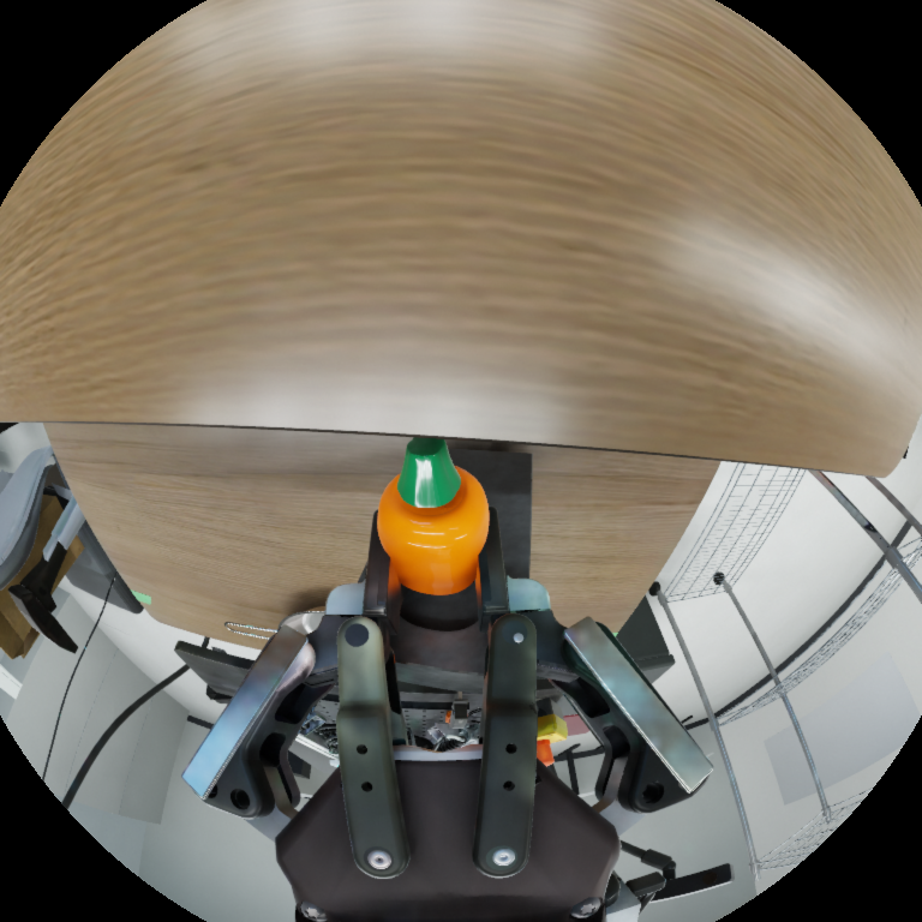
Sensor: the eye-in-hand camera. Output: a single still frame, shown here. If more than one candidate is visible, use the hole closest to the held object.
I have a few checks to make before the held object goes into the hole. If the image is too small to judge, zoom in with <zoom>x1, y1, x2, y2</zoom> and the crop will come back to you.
<zoom>270, 380, 620, 730</zoom>
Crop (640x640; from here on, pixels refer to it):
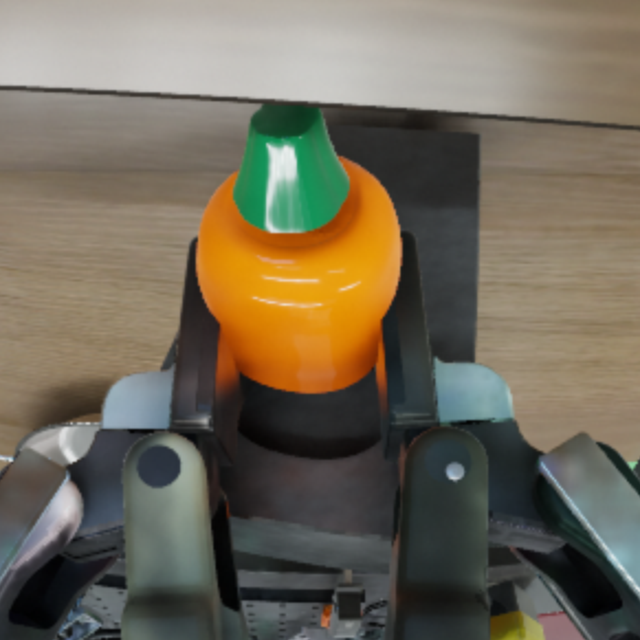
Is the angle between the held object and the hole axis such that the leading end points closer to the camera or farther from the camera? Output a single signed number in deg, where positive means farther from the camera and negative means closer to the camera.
12
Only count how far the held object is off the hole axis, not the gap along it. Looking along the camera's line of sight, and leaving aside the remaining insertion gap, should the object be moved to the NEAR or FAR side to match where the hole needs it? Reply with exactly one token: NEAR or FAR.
NEAR
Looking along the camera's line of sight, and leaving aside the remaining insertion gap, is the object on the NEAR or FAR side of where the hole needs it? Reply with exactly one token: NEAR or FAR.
FAR
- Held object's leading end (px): [305, 322]
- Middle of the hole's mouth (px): [315, 386]
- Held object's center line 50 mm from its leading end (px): [281, 130]
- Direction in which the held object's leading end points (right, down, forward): [0.01, 0.71, 0.70]
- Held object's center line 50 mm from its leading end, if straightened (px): [279, 88]
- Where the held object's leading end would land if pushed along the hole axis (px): [312, 376]
